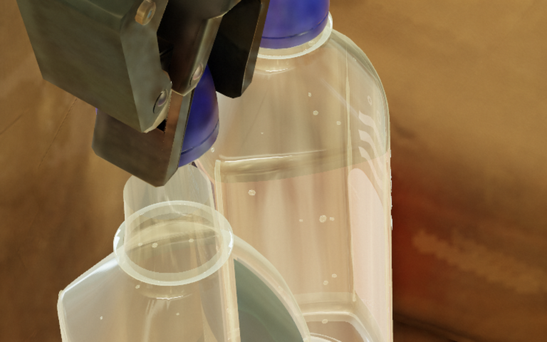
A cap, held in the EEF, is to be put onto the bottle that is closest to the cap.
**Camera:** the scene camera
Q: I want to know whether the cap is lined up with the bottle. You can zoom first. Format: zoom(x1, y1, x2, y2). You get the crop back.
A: zoom(60, 80, 250, 270)
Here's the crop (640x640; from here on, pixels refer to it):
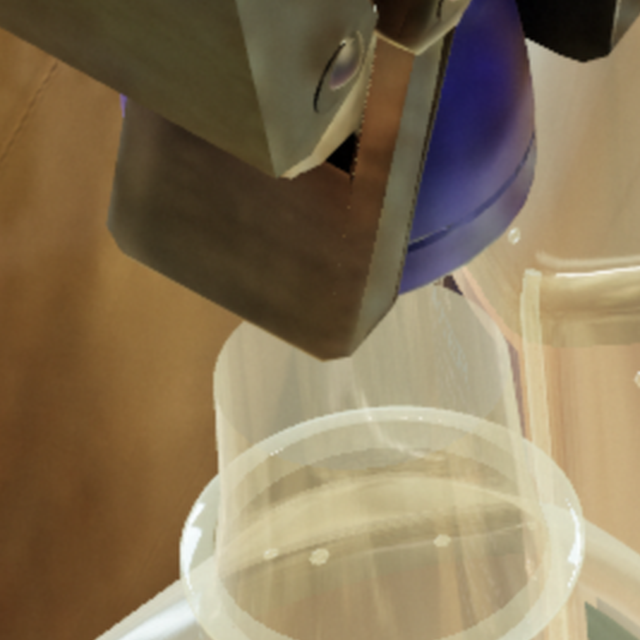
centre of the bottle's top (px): [361, 370]
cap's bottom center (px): [345, 188]
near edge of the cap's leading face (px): [358, 312]
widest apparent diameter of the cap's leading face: 390 px
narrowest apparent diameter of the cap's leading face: 240 px
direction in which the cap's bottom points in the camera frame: [0.11, 0.76, 0.64]
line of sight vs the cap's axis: 52°
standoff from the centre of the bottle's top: 1.31 cm
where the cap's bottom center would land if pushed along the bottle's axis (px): [359, 317]
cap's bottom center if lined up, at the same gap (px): [347, 240]

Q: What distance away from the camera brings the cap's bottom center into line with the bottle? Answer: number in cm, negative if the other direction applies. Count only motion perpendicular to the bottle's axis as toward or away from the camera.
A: -0.62

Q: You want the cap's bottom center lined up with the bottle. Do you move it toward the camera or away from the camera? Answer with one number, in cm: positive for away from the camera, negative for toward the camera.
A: -0.62

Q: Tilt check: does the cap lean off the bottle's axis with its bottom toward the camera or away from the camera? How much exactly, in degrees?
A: toward, 1°

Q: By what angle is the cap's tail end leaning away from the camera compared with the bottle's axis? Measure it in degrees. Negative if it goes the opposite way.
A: +1
